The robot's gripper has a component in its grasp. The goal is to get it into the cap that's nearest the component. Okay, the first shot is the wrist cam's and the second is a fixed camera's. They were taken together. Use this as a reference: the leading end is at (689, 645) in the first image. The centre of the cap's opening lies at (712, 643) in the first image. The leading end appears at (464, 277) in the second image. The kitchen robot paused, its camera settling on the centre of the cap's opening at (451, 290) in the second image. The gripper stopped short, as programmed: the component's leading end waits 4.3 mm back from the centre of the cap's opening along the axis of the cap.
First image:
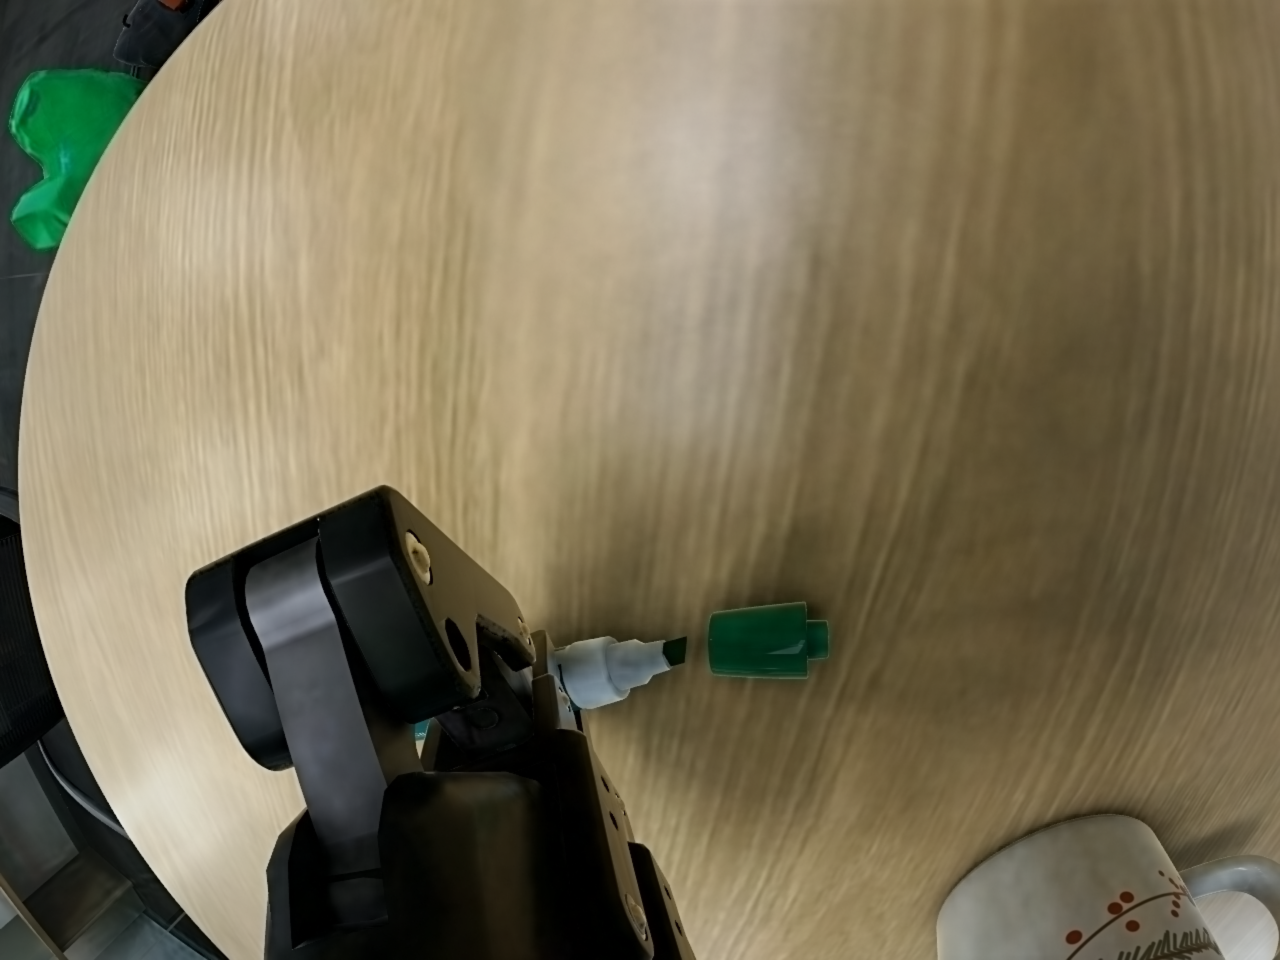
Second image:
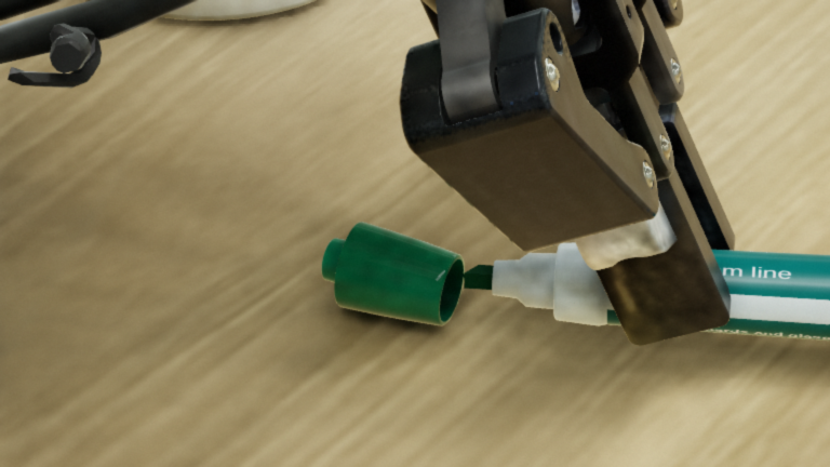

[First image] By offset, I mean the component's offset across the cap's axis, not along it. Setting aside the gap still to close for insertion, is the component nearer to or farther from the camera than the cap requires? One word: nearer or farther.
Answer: nearer
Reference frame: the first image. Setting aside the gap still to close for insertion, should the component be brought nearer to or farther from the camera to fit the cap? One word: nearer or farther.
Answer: farther
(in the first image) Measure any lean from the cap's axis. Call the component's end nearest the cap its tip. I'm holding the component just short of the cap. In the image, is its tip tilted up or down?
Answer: Up
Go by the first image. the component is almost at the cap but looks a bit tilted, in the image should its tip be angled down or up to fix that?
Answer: its tip should be angled down.
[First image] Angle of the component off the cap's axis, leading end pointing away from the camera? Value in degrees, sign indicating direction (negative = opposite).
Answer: -5
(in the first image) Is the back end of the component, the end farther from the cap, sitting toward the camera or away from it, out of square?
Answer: Away from it
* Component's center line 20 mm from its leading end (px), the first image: (612, 665)
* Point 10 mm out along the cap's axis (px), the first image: (673, 644)
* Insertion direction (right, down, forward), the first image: [0.96, -0.07, -0.26]
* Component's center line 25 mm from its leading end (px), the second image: (584, 285)
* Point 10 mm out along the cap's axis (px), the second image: (495, 302)
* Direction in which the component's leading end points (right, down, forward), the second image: [-0.99, -0.06, 0.12]
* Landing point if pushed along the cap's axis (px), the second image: (445, 272)
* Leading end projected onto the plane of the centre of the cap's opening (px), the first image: (707, 645)
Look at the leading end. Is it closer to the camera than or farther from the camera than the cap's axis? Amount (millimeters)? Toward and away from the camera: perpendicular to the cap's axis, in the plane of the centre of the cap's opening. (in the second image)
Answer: 7.9 mm closer
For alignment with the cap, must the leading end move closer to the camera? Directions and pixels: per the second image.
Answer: No
